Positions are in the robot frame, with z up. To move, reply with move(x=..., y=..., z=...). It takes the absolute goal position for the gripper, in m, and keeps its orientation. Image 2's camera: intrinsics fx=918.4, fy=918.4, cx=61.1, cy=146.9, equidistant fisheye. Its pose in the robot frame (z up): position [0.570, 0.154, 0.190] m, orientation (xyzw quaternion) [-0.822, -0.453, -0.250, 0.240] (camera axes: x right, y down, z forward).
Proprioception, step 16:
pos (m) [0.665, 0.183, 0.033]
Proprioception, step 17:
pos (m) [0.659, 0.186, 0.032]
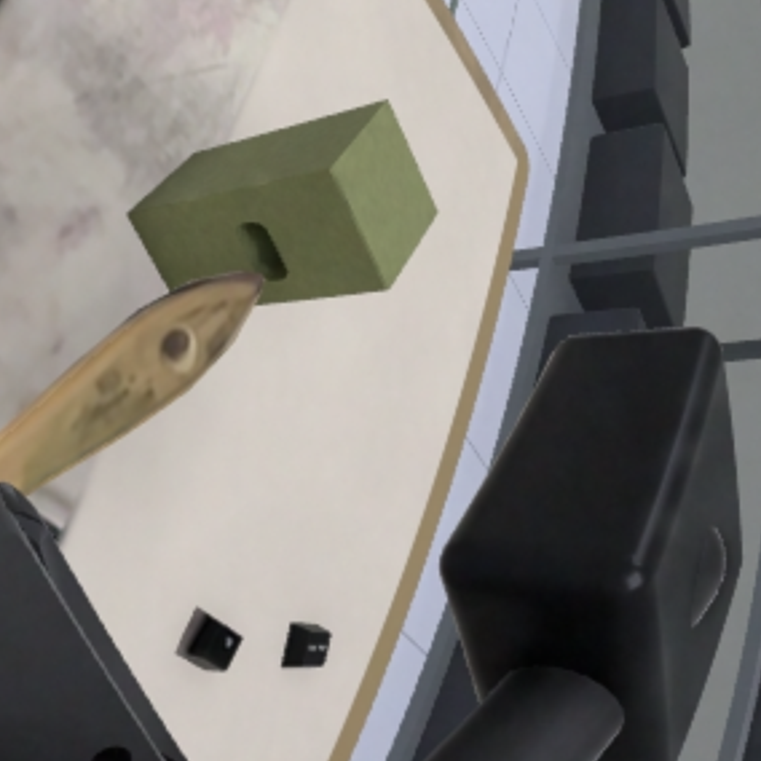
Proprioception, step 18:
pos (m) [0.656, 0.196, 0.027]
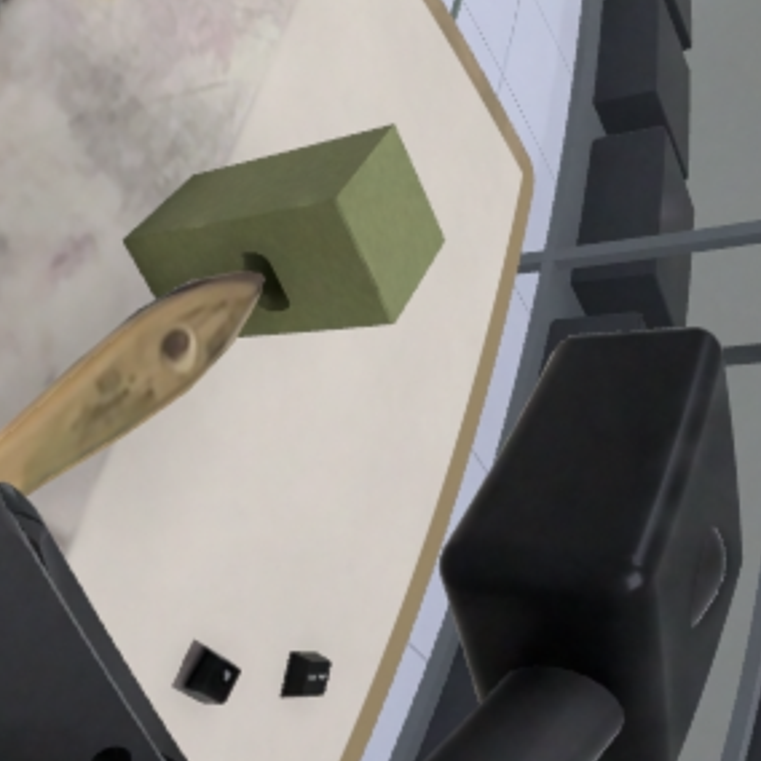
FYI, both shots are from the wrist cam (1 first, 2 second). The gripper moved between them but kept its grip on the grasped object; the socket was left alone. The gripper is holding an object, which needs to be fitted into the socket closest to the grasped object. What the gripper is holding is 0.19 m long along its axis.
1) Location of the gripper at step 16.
[0.665, 0.183, 0.033]
